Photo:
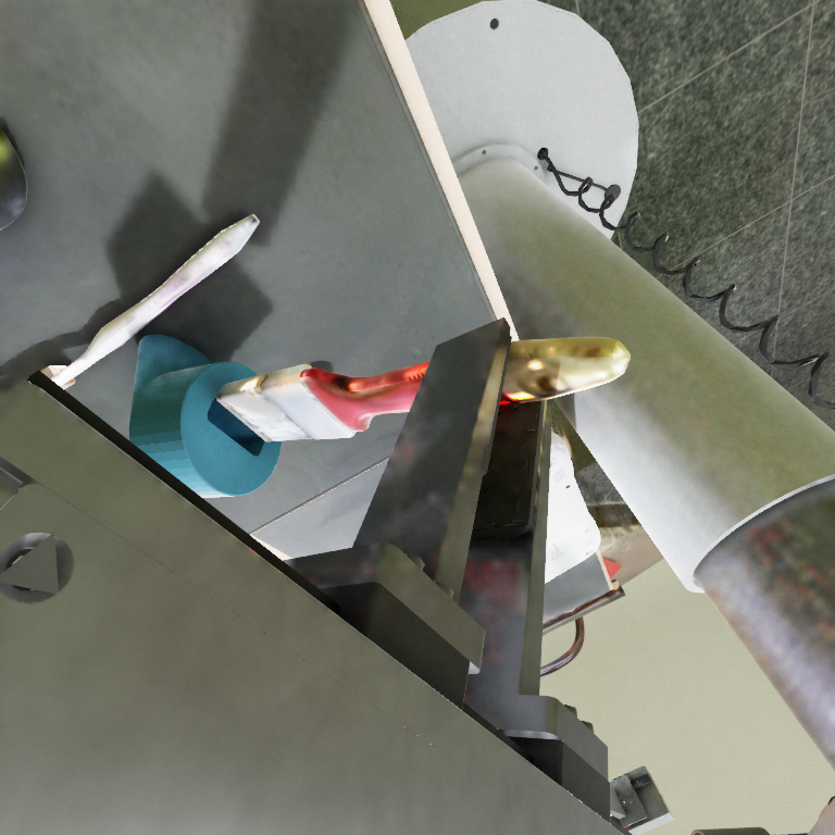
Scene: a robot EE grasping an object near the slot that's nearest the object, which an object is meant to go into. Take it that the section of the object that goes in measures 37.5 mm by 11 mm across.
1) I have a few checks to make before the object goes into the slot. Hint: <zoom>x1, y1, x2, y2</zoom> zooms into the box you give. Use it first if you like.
<zoom>110, 170, 540, 600</zoom>
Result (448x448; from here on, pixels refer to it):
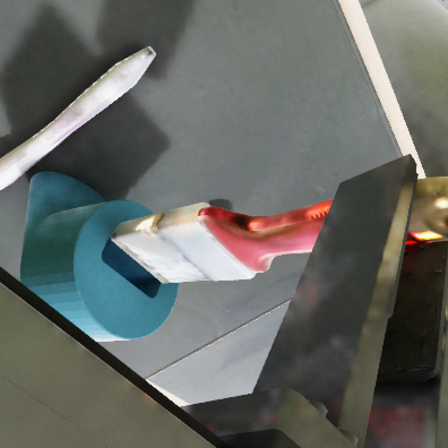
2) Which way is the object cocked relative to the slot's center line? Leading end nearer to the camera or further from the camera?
further
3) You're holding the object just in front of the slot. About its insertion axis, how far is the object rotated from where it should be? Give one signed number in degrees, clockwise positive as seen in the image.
+8°
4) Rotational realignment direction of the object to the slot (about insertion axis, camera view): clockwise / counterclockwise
counterclockwise
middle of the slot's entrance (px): (133, 268)
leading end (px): (141, 254)
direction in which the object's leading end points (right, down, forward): [-0.71, 0.07, 0.70]
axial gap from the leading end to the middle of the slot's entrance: 7.1 mm
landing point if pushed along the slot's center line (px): (130, 255)
